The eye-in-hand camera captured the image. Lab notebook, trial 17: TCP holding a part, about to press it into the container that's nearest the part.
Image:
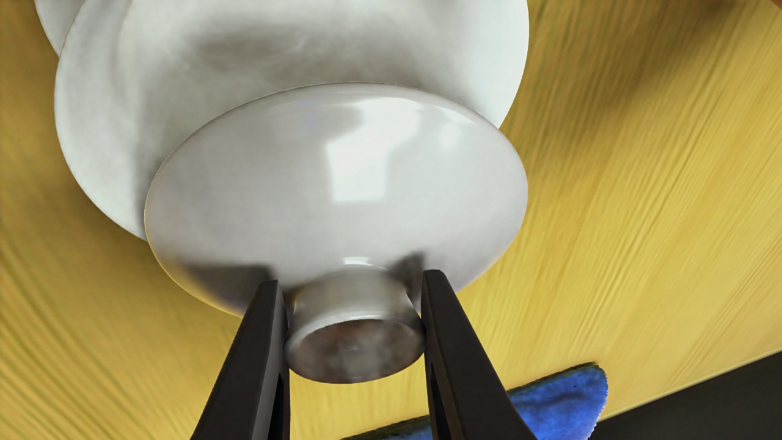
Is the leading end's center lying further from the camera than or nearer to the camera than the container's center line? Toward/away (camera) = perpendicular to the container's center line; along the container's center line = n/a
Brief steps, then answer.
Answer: Leading end at (342, 224), container at (315, 113)
Gap along the axis ≈ 11.4 mm
Pushed straight in, it lands at (325, 184)
Its miss has a component of 69.1 px further from the camera
Scale that way ≈ 3.5 px/mm
Offset = 69.1 / 3.5 = 19.7 mm
=> further

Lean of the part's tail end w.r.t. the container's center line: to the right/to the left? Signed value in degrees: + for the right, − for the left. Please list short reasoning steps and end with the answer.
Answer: Leading end at (342, 224)
20 mm back along its center line: (352, 310)
If it were straight, that would be at (376, 304)
The difference has a component of 24.7 px to the left
At about 5.5 px/mm, that's 24.7 / 5.5 = 4.5 mm
Its tail end leans asin(4.5 / 20) = 13° that way, so its leading end points to the right
=> -13

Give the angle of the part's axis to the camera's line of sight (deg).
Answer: 52

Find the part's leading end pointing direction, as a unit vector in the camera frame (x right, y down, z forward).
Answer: [-0.13, -0.78, 0.61]

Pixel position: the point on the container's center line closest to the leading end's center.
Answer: (333, 154)
